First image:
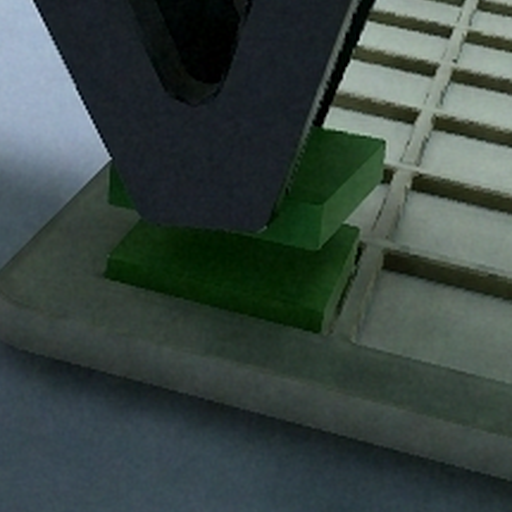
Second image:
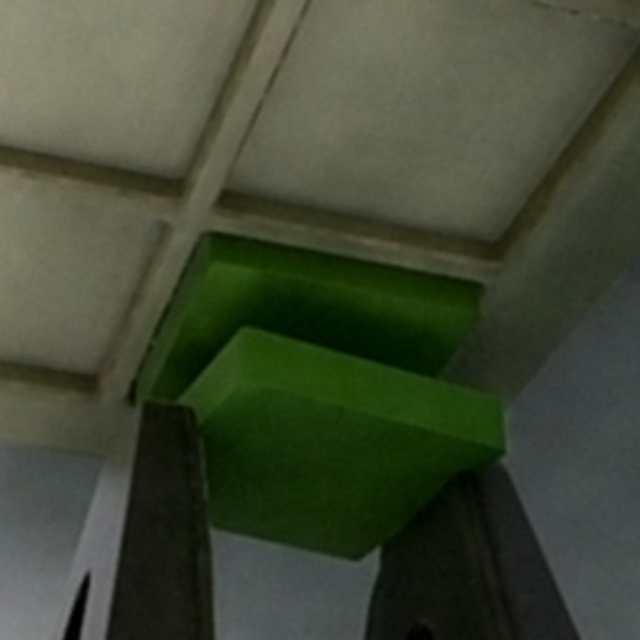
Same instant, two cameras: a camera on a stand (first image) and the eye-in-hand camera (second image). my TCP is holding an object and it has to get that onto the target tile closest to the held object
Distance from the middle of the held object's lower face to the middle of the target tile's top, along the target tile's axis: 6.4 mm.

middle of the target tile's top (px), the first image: [241, 240]
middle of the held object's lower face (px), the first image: [250, 192]
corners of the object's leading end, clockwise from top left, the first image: [105, 204], [195, 141], [383, 180], [317, 252]
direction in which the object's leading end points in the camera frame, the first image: [-0.09, 0.97, 0.24]
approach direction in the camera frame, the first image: [-0.16, 0.95, 0.27]
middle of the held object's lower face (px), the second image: [306, 429]
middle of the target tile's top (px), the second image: [299, 373]
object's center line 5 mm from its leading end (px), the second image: [306, 478]
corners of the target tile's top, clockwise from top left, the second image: [210, 260], [487, 313], [372, 466], [132, 426]
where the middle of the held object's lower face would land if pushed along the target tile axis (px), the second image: [302, 372]
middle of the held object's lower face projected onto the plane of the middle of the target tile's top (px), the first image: [242, 241]

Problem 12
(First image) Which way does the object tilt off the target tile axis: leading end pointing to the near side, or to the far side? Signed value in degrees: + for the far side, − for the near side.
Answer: -1

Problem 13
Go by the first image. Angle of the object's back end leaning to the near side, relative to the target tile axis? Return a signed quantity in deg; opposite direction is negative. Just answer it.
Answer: -1

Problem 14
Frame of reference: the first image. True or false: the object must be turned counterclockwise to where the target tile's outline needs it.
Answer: True

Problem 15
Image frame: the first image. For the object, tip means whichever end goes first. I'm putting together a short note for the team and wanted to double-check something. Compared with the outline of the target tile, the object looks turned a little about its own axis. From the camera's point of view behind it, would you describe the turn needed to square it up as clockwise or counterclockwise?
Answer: Counterclockwise
